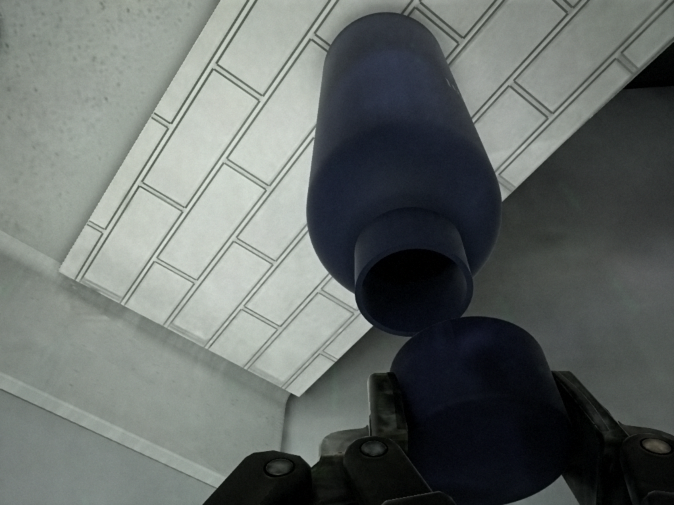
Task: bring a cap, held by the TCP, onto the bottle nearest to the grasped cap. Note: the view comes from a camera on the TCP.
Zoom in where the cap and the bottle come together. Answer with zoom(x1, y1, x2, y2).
zoom(280, 160, 620, 500)
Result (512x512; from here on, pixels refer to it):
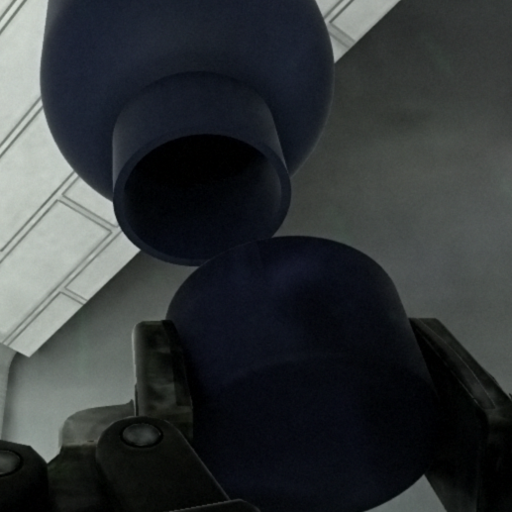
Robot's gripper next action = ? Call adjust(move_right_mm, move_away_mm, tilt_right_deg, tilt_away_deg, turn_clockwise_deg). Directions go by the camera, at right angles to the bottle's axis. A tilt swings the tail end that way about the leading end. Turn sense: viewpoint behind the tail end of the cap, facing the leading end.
adjust(-10.7, -7.9, -1, 0, 0)
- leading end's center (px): (280,321)
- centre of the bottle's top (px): (201,200)
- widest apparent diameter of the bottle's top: 178 px
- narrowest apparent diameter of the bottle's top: 139 px
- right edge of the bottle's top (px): (291,185)
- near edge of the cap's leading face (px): (267,234)
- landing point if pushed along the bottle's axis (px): (258,221)
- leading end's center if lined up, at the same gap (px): (215,299)
